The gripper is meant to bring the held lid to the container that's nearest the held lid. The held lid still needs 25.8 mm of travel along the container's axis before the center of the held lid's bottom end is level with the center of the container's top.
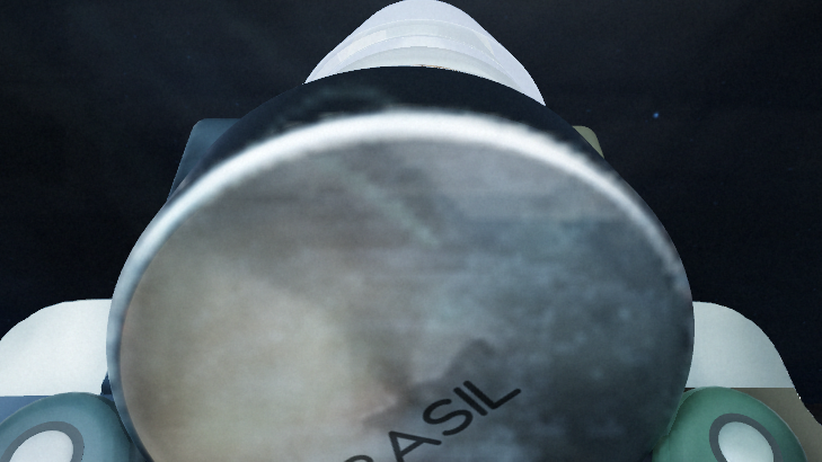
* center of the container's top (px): (419, 190)
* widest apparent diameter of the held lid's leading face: 464 px
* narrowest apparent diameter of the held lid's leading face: 387 px
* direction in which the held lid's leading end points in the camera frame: [-0.05, -0.46, 0.89]
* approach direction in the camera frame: [0.00, -0.41, 0.91]
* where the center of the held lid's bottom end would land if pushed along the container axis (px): (407, 195)
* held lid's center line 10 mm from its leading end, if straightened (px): (399, 359)

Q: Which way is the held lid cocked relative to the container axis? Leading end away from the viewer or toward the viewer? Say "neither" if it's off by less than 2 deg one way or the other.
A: toward

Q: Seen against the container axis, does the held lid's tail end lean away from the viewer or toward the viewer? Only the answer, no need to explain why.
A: away

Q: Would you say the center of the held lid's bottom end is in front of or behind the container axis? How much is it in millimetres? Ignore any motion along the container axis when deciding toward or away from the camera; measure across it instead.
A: behind, 1 mm

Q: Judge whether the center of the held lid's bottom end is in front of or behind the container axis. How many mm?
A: behind, 1 mm

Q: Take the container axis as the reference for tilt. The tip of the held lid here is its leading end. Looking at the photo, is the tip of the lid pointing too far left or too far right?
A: It's pointing too far left.

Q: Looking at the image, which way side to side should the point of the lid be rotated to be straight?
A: Right
